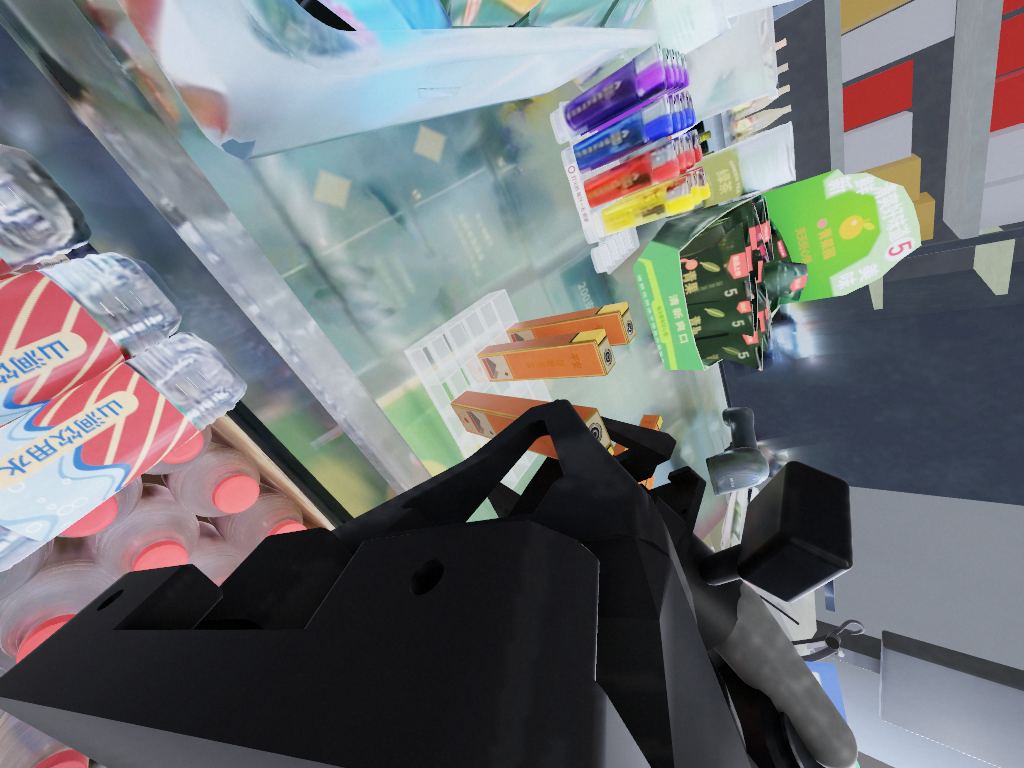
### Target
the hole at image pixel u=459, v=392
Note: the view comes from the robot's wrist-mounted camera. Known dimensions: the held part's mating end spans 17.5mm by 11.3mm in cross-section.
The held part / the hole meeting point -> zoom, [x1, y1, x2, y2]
[400, 340, 560, 500]
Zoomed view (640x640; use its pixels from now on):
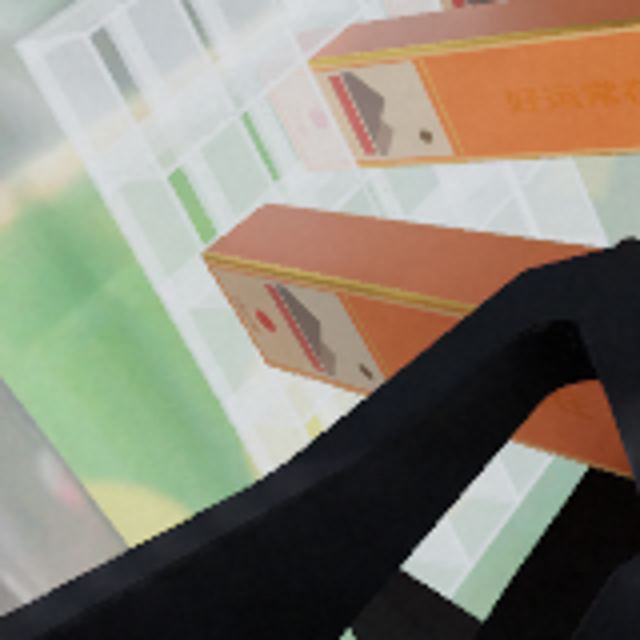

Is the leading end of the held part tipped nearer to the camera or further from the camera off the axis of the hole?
Further

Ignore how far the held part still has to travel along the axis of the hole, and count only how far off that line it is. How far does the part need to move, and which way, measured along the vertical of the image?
9.0 mm toward the top

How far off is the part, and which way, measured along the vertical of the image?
9.0 mm toward the bottom

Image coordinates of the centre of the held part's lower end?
(266, 283)

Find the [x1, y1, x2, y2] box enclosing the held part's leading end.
[196, 198, 331, 368]

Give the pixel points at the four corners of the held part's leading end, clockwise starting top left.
(196, 253), (266, 198), (331, 312), (266, 368)

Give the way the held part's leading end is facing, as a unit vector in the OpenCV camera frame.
[-0.60, -0.05, 0.80]

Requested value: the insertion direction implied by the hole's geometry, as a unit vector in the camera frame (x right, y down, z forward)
[-0.75, 0.03, 0.66]

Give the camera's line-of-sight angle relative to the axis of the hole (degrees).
40

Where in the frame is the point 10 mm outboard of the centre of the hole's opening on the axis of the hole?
(290, 209)

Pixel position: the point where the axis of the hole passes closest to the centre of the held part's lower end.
(267, 209)

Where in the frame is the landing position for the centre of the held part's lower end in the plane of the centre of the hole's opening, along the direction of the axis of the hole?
(234, 283)
